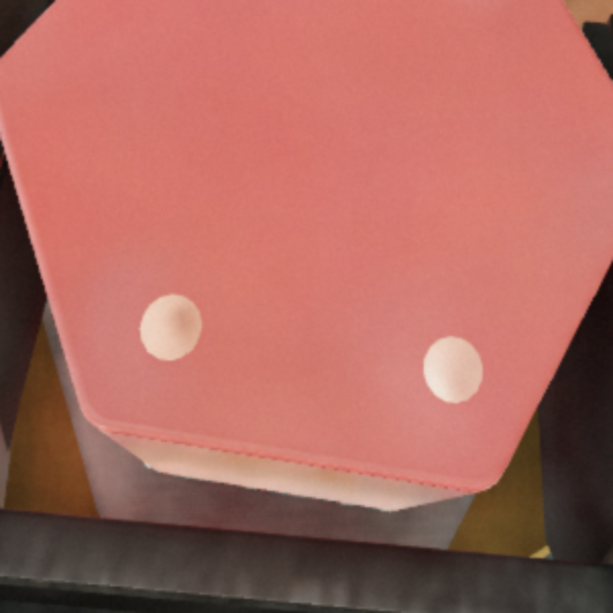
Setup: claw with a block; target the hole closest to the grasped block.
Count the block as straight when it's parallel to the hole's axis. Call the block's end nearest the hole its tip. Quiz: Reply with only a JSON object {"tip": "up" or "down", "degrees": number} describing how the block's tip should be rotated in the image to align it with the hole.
{"tip": "down", "degrees": 3}
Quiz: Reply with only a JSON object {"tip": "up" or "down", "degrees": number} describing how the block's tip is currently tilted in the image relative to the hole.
{"tip": "up", "degrees": 3}
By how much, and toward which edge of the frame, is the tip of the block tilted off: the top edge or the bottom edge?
3° toward the top edge
